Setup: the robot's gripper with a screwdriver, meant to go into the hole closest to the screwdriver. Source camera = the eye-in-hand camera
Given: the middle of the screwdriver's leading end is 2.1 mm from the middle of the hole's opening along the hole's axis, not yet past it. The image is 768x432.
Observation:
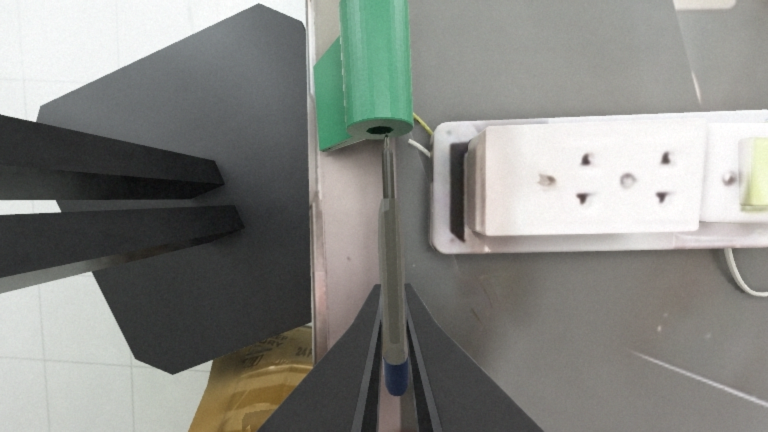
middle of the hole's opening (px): (380,130)
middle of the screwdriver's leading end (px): (386,132)
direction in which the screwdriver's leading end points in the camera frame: [-0.04, -1.00, -0.08]
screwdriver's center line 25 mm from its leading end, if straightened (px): (389,187)
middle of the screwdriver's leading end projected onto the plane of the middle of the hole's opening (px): (386,127)
